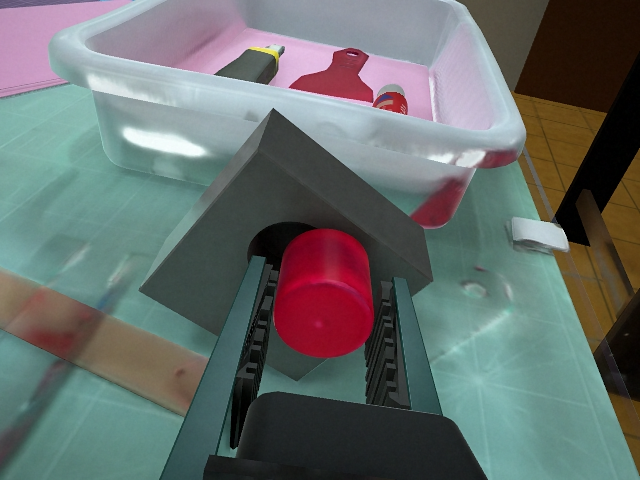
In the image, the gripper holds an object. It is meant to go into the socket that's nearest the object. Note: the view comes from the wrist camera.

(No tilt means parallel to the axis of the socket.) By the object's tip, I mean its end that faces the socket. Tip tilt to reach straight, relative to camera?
4° toward the camera.

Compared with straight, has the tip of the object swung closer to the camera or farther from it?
farther

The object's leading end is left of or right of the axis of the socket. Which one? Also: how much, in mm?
11 mm right

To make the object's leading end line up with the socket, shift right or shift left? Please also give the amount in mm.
11 mm left

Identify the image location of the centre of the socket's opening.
(292, 259)

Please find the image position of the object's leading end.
(325, 264)

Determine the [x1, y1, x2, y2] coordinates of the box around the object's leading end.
[281, 228, 368, 297]

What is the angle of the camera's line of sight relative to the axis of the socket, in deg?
39

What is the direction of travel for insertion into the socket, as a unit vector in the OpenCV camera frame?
[0.06, -0.59, 0.81]

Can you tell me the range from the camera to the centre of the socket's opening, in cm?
16.2 cm

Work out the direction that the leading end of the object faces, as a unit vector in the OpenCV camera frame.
[0.05, -0.54, 0.84]

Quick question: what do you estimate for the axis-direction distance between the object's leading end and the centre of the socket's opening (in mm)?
2

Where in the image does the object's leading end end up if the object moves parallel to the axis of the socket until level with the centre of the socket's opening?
(325, 261)
